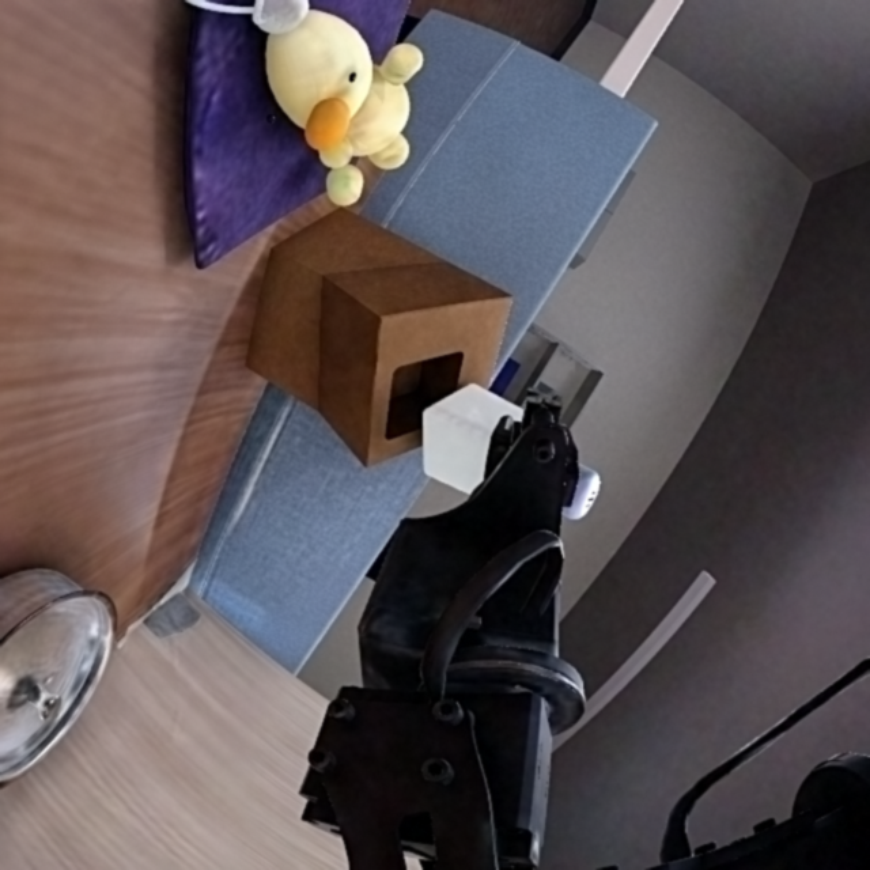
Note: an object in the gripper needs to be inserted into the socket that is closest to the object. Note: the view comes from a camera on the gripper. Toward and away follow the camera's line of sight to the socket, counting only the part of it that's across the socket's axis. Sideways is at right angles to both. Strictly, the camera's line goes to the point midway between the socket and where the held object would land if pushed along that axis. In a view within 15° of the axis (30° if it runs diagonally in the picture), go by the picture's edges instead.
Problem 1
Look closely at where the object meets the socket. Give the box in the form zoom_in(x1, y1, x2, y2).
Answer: zoom_in(350, 280, 690, 620)
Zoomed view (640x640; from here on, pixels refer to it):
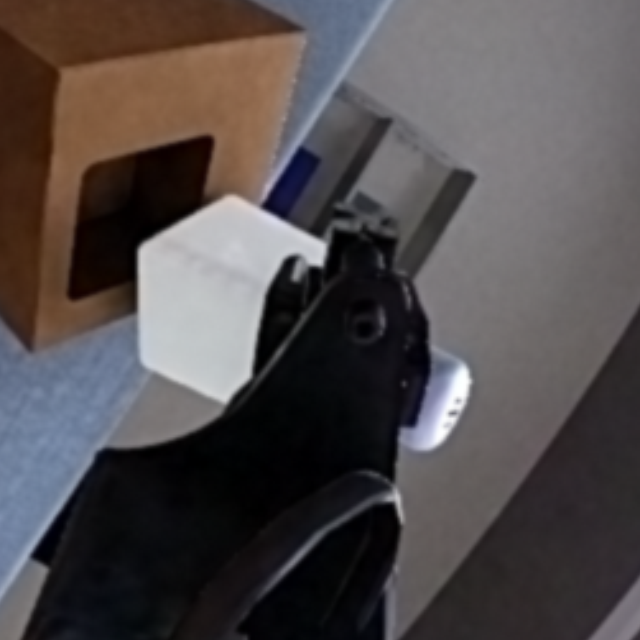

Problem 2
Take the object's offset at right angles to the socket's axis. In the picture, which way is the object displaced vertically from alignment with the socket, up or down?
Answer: Down

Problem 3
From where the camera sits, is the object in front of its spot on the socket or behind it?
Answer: behind

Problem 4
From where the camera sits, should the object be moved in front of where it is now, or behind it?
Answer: in front

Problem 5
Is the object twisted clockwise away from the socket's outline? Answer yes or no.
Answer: No

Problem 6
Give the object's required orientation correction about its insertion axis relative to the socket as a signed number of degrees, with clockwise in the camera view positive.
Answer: 4°

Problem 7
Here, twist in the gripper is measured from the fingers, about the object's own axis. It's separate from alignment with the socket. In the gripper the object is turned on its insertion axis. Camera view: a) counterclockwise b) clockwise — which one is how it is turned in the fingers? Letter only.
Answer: a

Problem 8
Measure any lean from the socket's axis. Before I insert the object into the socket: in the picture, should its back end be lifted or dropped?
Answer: Dropped

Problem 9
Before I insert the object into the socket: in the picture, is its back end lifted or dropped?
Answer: Lifted
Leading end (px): (182,276)
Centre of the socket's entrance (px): (141,218)
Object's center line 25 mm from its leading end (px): (263,316)
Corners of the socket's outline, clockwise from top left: (82,165), (217,131), (188,260), (65,304)
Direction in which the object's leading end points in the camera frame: [-0.74, -0.38, 0.56]
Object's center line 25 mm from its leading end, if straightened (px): (250,336)
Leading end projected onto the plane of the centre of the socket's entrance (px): (167,262)
